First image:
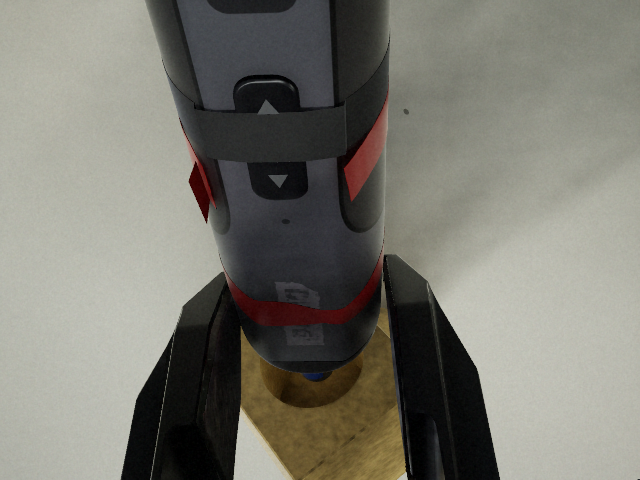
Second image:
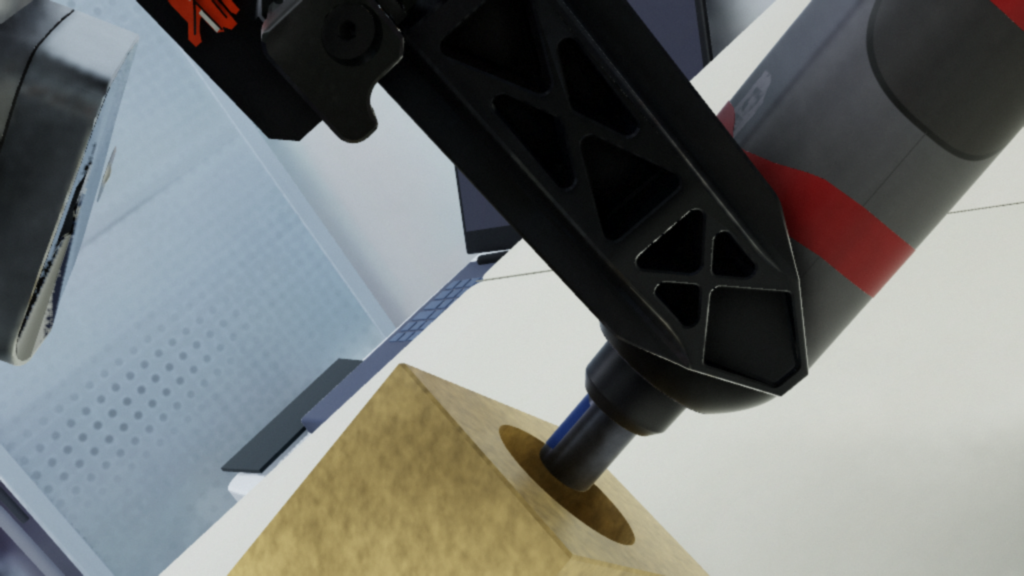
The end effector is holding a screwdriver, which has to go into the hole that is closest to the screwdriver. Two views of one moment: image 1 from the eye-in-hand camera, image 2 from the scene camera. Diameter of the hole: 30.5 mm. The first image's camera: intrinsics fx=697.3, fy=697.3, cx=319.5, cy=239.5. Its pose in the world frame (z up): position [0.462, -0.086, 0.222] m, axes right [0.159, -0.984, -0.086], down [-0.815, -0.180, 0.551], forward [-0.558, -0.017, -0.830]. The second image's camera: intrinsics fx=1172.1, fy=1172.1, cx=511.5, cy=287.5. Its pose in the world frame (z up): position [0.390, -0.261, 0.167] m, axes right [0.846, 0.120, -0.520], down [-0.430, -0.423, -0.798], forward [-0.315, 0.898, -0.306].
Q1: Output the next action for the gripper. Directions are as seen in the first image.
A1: Swing the screwdriver's tail end 6° to the left and 5° further from the camera, pivoting on its leading end. Shift the screwdriver 0.9 mm to the left and 3.5 mm further from the camera. Then guide it straight in.
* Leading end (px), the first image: [316, 365]
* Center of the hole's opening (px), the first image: [311, 359]
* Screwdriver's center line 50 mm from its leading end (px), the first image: [305, 269]
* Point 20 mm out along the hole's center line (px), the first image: [297, 323]
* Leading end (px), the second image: [562, 471]
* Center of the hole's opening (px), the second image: [567, 483]
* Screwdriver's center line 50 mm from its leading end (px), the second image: [758, 246]
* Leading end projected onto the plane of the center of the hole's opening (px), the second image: [556, 479]
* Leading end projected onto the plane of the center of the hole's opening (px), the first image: [317, 368]
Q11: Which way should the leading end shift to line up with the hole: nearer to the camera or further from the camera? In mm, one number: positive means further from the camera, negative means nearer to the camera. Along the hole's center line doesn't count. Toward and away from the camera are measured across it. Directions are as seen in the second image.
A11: 3.1
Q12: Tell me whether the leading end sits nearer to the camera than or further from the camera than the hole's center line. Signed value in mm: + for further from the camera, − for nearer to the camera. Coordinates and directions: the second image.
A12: -3.1
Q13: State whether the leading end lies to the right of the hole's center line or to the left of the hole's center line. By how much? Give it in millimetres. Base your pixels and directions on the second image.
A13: Left, 1.9 mm
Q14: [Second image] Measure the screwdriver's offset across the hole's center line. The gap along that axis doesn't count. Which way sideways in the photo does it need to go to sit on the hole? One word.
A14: right
